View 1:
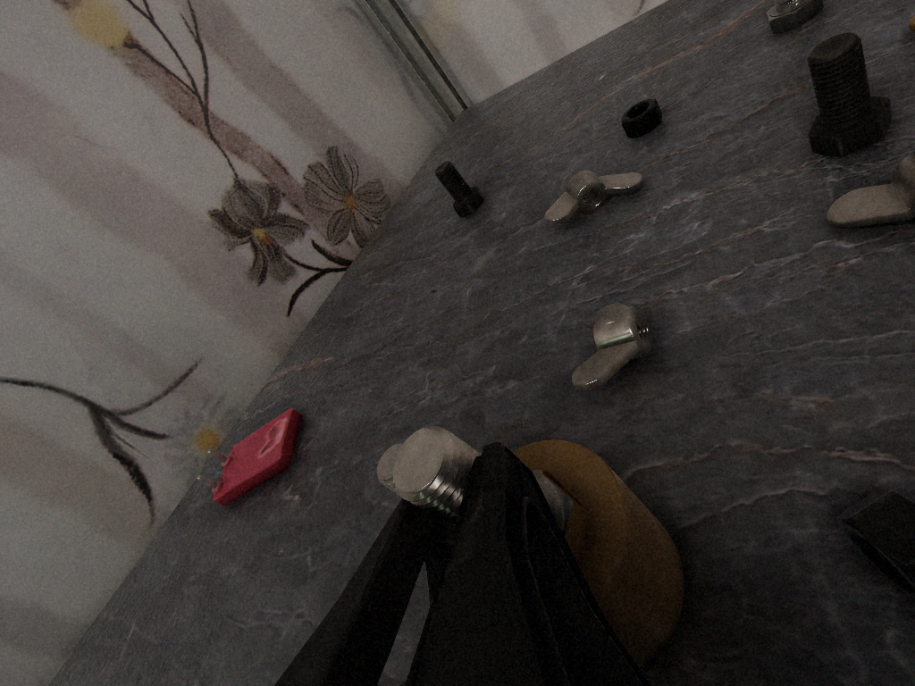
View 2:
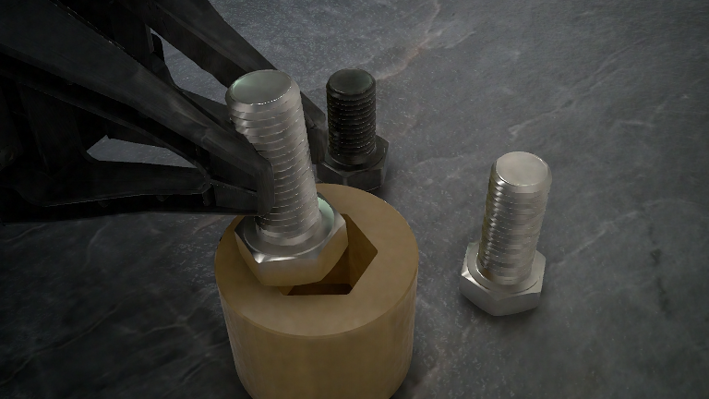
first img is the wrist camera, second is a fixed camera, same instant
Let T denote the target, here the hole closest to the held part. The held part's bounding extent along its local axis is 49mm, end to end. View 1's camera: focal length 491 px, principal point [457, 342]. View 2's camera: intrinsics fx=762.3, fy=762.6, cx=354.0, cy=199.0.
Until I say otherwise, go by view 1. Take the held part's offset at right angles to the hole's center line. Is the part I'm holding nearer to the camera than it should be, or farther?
It's nearer than it should be.

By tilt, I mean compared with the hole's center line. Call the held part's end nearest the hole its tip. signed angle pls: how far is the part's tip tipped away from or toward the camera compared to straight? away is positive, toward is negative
+3.8°

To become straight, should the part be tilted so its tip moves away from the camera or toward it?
It should be tilted so its tip moves toward the camera.

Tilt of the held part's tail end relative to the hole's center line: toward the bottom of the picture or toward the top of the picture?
Down

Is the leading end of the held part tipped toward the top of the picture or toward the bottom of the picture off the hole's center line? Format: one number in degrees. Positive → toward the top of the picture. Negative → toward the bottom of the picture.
4.2
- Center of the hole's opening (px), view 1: [530, 524]
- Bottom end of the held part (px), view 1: [541, 533]
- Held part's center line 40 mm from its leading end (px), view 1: [446, 475]
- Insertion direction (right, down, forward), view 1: [0.59, 0.61, 0.53]
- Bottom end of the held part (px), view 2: [294, 251]
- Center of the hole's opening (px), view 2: [316, 252]
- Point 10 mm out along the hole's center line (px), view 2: [314, 225]
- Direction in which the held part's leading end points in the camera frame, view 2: [0.09, 0.75, 0.66]
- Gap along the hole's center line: 1 mm
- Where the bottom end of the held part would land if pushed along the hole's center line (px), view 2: [295, 255]
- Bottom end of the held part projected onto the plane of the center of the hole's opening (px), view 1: [544, 535]

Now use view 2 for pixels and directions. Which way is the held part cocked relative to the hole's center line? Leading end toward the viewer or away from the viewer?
Toward
